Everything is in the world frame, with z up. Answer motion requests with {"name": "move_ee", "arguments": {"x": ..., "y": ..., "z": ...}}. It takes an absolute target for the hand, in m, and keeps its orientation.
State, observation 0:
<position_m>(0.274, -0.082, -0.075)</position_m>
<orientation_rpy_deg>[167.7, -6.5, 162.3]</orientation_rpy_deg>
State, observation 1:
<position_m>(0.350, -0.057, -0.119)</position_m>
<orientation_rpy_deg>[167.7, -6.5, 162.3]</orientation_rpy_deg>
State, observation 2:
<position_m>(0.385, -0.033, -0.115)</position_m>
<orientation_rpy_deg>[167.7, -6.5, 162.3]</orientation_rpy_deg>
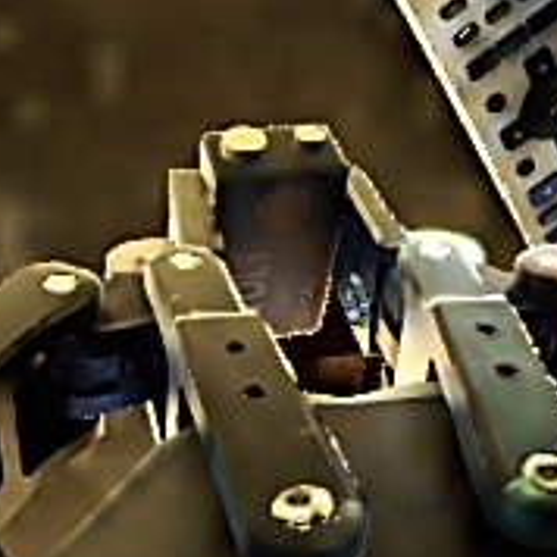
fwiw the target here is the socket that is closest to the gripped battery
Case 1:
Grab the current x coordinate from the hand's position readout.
0.385 m
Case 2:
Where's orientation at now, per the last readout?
[167.7, -6.5, 162.3]
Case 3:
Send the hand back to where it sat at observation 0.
{"name": "move_ee", "arguments": {"x": 0.274, "y": -0.082, "z": -0.075}}
